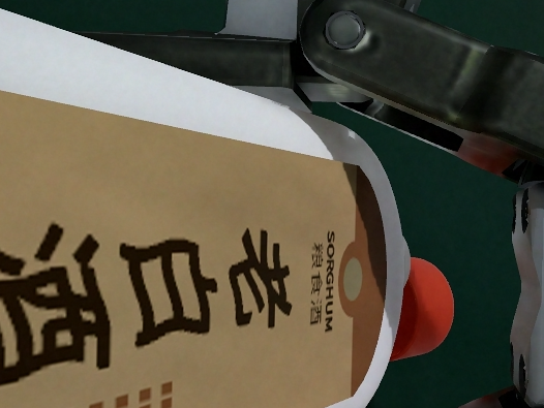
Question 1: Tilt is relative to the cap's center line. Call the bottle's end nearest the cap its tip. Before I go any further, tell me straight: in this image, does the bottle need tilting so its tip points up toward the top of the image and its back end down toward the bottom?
No
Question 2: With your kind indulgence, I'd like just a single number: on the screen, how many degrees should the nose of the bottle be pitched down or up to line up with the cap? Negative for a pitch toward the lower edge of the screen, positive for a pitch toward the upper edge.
-2°
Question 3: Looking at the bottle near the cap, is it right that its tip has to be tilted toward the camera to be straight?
Yes
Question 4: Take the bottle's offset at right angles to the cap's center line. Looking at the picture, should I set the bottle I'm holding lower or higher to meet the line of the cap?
lower
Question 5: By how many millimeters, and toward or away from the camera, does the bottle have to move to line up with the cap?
7.1 mm away from the camera.
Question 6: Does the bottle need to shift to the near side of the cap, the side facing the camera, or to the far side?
far
